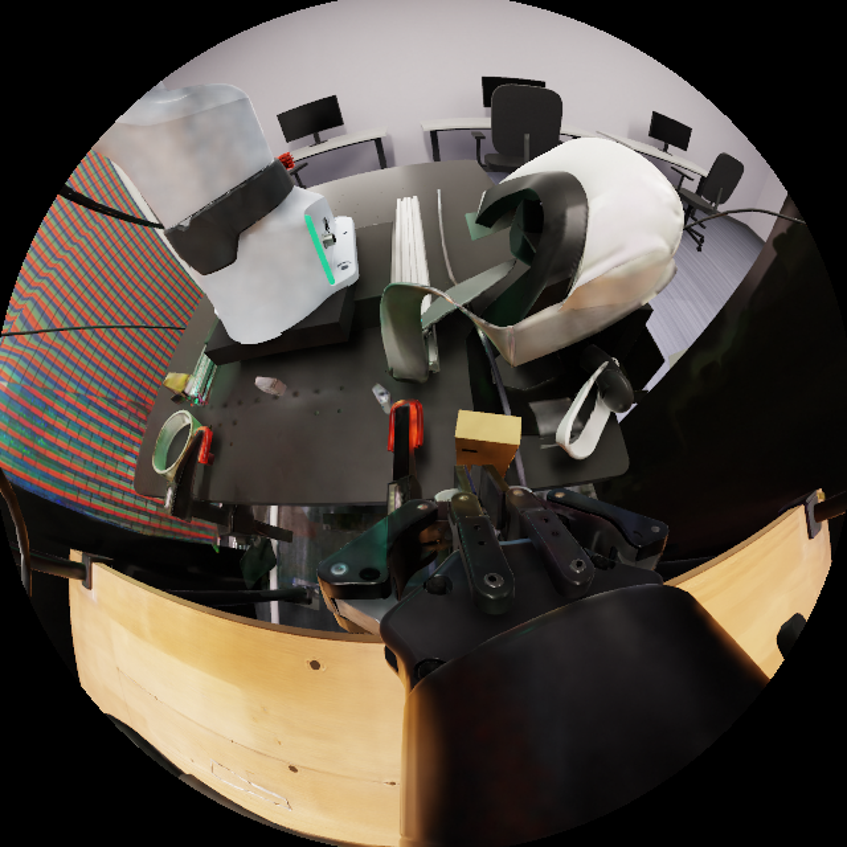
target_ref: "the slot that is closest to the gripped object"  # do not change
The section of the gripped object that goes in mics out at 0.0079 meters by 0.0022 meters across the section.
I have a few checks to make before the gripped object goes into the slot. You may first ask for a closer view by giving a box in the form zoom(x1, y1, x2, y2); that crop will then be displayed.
zoom(420, 390, 560, 530)
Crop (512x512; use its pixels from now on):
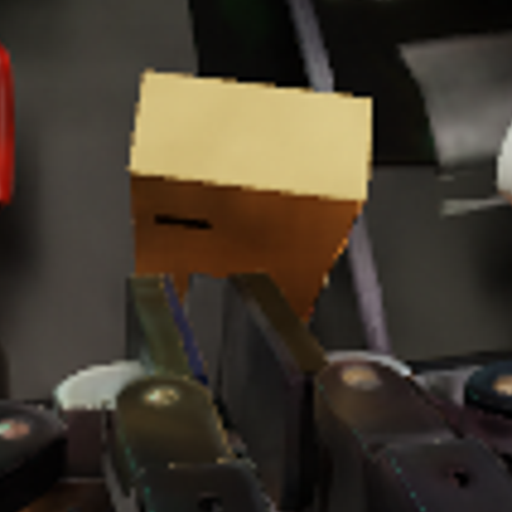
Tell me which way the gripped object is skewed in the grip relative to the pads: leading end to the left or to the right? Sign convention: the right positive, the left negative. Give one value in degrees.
14
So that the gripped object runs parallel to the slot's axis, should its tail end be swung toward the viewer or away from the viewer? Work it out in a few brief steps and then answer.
If it were straight, the gripped object would be seen about 72° from end-on
It's seen about 85° from end-on
Its tail end leans 85 - 72 = 13° away from the viewer, so its leading end points toward the viewer
Answer: Toward
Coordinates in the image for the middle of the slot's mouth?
[183, 222]
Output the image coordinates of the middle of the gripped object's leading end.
[213, 275]
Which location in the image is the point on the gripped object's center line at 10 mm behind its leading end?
[202, 336]
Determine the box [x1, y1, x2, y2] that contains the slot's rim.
[154, 215, 212, 229]
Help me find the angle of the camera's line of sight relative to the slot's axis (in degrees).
70
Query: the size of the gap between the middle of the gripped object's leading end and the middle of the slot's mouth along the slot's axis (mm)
7.2
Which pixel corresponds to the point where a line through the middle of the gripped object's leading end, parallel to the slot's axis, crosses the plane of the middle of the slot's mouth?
[219, 235]
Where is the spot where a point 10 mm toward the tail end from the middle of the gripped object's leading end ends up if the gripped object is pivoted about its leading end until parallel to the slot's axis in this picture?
[205, 334]
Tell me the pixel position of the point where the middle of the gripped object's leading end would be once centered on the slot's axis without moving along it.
[177, 263]
